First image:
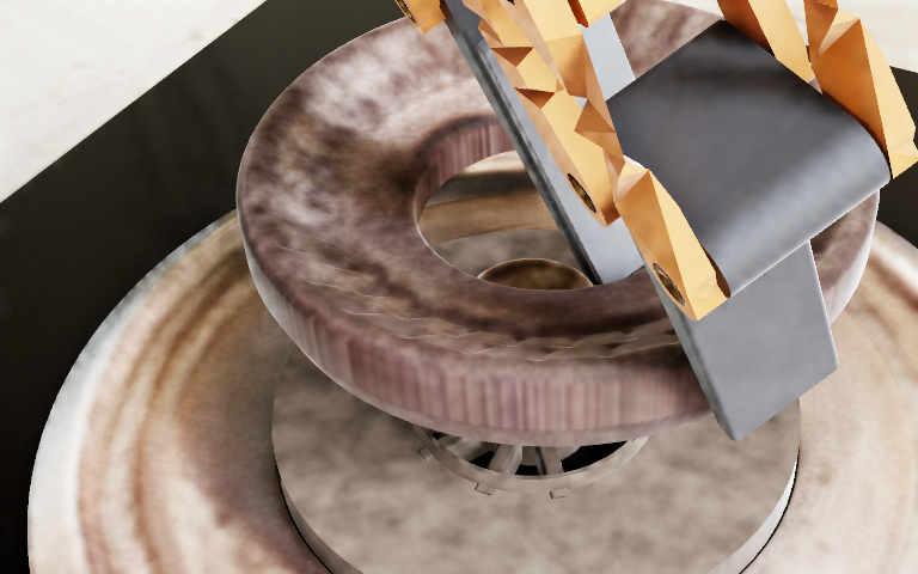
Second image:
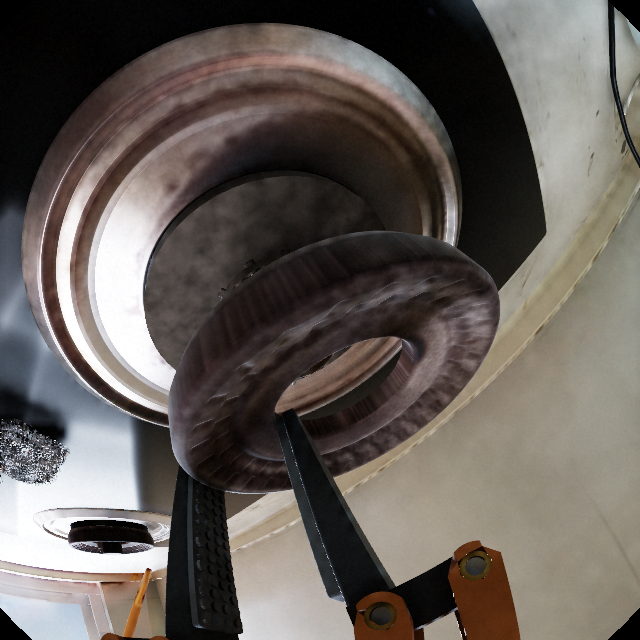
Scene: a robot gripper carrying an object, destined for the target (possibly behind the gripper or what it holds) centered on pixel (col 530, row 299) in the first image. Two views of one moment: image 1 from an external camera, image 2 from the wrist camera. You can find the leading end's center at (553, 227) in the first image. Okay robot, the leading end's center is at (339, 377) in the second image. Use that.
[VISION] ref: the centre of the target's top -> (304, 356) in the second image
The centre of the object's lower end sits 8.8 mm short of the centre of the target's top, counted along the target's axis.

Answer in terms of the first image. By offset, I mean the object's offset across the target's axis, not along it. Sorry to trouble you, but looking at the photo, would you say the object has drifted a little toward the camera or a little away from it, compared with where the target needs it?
away

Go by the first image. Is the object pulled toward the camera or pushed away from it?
pushed

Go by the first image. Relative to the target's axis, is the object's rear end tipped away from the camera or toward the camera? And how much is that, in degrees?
toward, 0.5 degrees

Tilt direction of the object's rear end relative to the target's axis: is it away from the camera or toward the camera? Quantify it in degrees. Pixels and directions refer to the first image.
toward, 0.5 degrees

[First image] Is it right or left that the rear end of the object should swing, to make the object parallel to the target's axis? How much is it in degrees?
right, 0.4 degrees
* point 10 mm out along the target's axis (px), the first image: (529, 261)
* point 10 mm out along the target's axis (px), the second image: (315, 377)
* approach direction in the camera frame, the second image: [-0.40, -0.64, 0.66]
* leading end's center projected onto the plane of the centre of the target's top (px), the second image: (329, 360)
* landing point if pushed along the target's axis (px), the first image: (553, 260)
